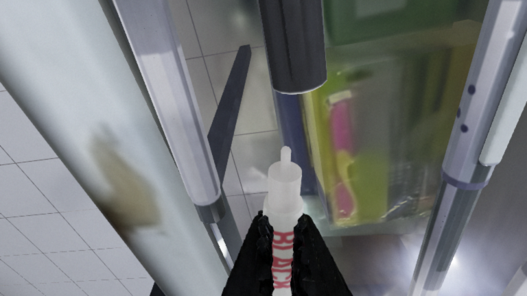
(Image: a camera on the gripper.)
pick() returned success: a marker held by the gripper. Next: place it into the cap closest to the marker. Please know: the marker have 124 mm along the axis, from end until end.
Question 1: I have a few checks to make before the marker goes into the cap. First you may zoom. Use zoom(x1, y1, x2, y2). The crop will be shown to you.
zoom(140, 0, 390, 250)
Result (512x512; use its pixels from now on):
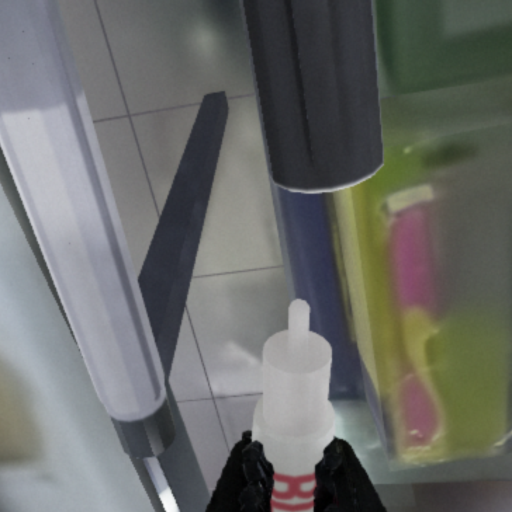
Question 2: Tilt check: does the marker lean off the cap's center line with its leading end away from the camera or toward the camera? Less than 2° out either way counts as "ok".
ok
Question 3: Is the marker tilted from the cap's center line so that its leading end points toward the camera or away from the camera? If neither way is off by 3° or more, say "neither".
neither
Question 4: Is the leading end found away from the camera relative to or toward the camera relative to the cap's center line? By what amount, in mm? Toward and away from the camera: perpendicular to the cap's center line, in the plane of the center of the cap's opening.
Toward, 2 mm
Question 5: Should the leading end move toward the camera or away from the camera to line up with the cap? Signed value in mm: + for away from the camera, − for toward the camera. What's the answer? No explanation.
2
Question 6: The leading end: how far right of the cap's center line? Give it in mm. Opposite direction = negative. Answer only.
-4
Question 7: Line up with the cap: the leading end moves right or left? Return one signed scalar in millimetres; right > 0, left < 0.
4
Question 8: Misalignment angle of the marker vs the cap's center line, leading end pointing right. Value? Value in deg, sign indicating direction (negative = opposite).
10
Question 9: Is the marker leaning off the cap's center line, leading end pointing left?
No
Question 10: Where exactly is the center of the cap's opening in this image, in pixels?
[326, 168]
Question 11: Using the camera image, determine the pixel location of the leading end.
[299, 300]
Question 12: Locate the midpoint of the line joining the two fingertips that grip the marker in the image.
[290, 460]
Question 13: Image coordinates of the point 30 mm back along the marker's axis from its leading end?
[291, 486]
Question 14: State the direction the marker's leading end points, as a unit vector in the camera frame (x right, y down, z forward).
[-0.01, -0.81, -0.58]
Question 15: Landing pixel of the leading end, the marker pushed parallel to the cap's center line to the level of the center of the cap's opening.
[279, 188]
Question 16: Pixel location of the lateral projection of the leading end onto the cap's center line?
[341, 281]
